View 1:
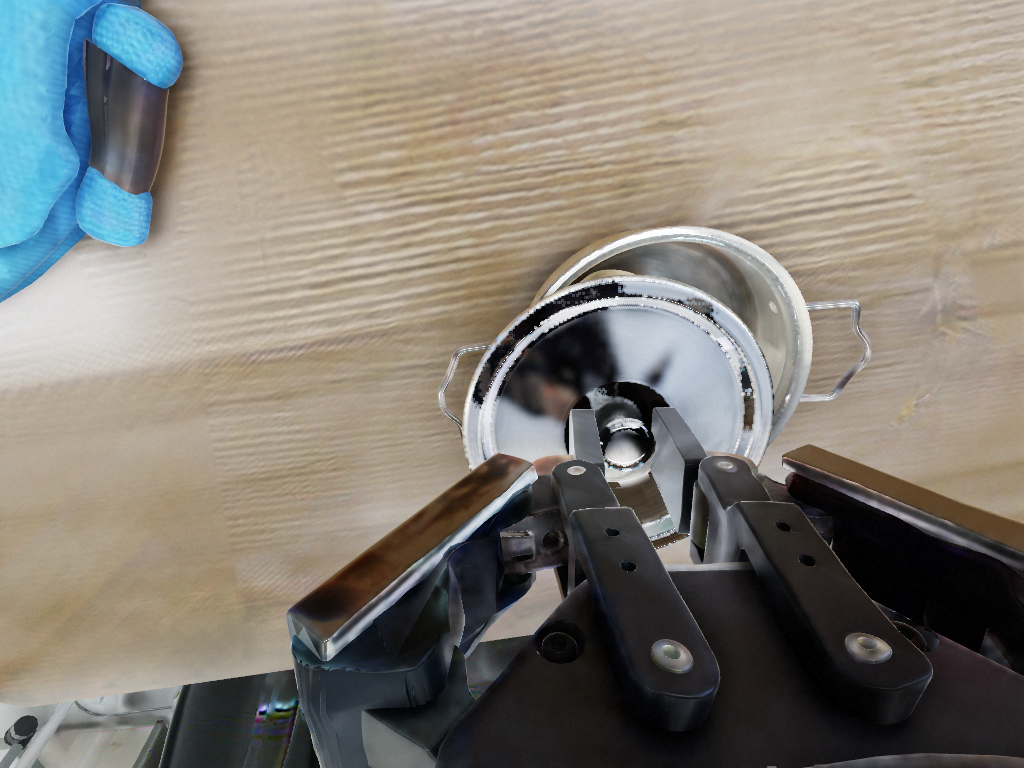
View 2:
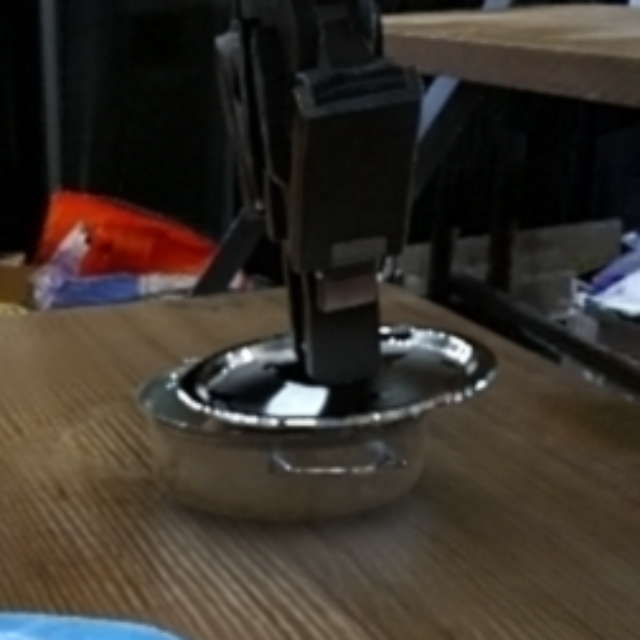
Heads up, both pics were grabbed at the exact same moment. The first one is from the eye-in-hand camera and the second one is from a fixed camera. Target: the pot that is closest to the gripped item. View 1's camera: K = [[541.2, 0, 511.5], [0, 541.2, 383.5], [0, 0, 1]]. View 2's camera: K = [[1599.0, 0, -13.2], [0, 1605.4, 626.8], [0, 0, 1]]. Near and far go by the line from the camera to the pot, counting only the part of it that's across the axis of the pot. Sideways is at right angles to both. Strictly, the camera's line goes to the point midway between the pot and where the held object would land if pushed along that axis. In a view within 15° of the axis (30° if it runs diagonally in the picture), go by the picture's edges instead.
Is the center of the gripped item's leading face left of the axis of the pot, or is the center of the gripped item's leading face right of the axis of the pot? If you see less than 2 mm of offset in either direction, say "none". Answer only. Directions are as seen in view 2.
Right
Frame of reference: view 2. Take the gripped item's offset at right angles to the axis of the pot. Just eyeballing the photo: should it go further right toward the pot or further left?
It should go further left.
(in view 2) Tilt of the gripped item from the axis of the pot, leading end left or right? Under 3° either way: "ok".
Right
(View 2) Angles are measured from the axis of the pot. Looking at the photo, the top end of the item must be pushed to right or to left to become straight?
right
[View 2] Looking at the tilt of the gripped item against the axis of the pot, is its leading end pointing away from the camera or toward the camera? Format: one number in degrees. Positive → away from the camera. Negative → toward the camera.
3
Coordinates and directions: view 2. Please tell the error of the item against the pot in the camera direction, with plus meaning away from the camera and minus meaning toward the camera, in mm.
-11.9 mm
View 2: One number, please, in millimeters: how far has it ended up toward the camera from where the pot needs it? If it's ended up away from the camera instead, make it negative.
+11.9 mm
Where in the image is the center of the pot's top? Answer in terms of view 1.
(660,382)
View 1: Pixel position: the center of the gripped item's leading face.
(616,427)
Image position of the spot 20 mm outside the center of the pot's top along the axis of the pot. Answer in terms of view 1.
(681,413)
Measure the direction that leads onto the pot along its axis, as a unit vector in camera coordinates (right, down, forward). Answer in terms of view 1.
[-0.07, -0.45, 0.89]
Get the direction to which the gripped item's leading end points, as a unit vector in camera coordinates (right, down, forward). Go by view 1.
[-0.03, -0.37, 0.93]
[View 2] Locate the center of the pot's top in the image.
(286,390)
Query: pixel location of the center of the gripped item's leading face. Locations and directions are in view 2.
(334,381)
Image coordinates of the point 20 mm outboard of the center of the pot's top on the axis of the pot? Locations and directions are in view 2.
(286,329)
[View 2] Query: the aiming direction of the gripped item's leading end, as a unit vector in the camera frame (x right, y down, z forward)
[0.14, 0.90, 0.42]
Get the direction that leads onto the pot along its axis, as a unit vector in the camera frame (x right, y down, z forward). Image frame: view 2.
[0.07, 0.92, 0.39]
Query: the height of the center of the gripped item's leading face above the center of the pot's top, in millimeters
6.1 mm
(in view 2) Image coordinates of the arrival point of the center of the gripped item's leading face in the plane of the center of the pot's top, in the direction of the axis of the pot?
(333,399)
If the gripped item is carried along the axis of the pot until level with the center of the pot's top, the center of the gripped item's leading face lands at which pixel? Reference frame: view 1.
(612,417)
